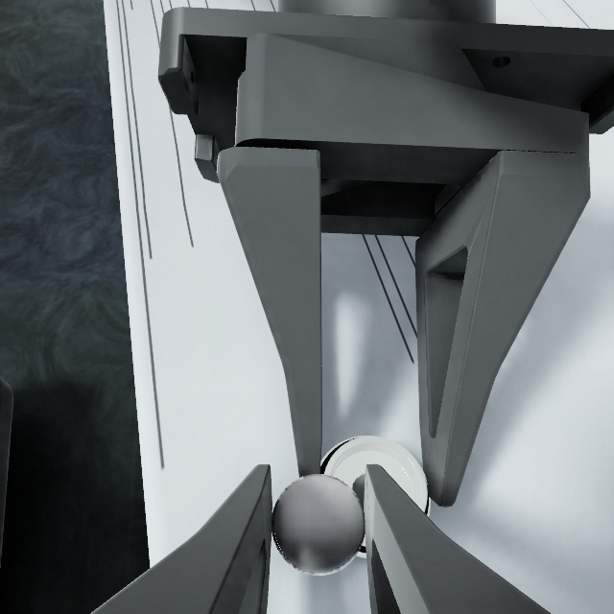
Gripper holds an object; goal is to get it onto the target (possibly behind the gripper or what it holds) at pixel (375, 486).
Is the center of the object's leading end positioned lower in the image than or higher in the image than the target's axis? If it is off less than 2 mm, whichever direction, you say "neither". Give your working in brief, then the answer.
Leading end at (318, 523), target at (375, 486)
Gap along the axis ≈ 7.5 mm
Pushed straight on, it lands at (316, 530)
Its miss has a component of 44.3 px toward the bottom of the picture
Scale that way ≈ 4.49 px/mm
Offset = 44.3 / 4.49 = 9.9 mm
Answer: lower
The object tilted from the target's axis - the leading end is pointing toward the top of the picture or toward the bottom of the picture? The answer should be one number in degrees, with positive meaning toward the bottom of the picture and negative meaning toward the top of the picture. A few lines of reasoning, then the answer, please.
Leading end at (318, 523)
10 mm back along its center line: (318, 518)
If it were straight, that would be at (321, 514)
The difference has a component of 4.8 px toward the bottom of the picture
At about 5.3 px/mm, that's 4.8 / 5.3 = 0.9 mm
Its top leans asin(0.9 / 10) = 5° that way, so its leading end points toward the top of the picture
Answer: -5
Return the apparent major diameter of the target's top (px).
111 px
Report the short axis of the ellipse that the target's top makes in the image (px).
102 px
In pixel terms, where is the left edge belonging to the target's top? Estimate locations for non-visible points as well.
(322, 485)
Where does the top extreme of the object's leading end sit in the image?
(317, 475)
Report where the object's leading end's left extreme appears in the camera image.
(272, 523)
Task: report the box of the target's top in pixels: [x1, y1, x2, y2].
[323, 435, 427, 543]
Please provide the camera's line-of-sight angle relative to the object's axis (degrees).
5 deg
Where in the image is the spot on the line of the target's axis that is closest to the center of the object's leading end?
(380, 478)
